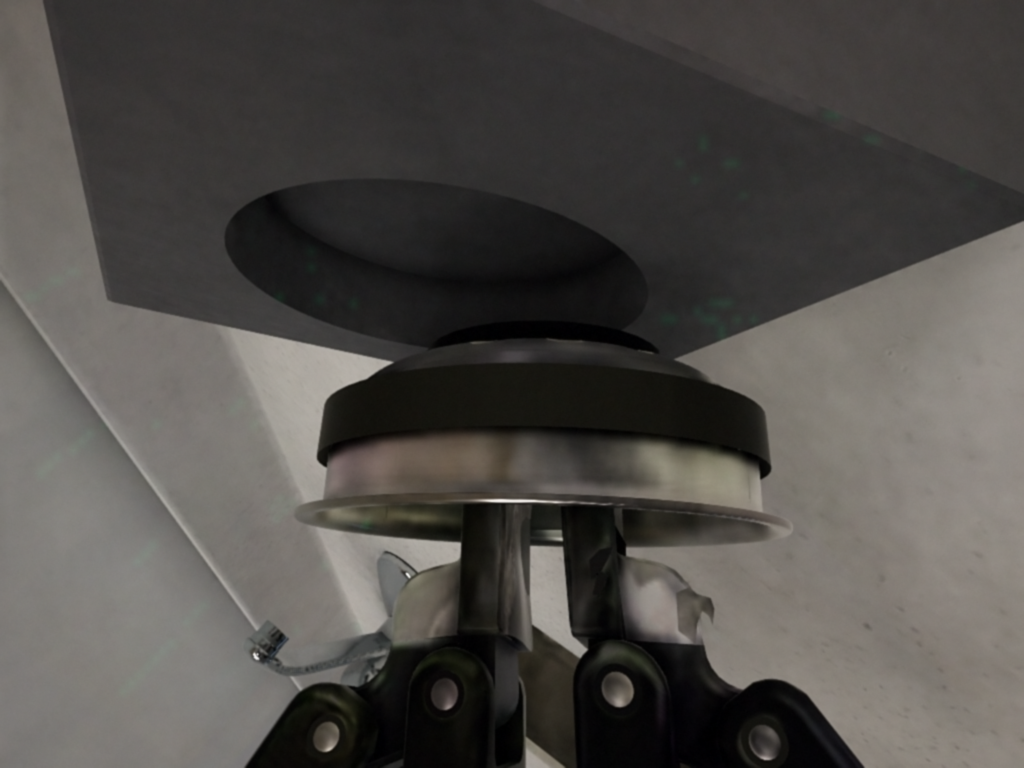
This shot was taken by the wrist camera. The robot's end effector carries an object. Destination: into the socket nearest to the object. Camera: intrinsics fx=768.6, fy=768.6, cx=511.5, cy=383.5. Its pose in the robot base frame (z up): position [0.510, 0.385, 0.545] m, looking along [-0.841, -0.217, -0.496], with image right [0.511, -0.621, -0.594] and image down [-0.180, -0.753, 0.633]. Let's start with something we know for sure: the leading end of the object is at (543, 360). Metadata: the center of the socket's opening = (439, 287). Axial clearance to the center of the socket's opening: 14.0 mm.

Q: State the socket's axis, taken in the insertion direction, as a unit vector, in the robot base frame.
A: [0.00, 0.60, -0.80]
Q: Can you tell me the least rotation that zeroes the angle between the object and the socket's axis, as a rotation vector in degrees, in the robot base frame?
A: [-3, -2, -1]
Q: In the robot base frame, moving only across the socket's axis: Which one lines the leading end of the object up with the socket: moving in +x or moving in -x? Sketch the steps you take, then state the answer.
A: Move right ≈ -20.7 mm, along [0.46, -0.71, -0.54]
Move away from the camera ≈ 5.8 mm, along [-0.89, -0.36, -0.28]
x: -20.7 × 0.46 + 5.8 × -0.89 = -14.7 mm
Answer: -x
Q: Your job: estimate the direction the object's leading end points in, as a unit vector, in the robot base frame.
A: [-0.03, 0.65, -0.76]
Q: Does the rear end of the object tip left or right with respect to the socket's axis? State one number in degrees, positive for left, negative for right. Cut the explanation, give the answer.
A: -4
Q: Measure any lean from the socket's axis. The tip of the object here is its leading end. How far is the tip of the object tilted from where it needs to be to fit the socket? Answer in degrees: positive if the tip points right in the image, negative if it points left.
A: -4°
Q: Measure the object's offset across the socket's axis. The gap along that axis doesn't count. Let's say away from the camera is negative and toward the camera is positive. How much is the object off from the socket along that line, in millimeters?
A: +5.8 mm
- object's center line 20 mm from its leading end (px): (541, 470)
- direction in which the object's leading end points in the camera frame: [0.03, -0.96, 0.27]
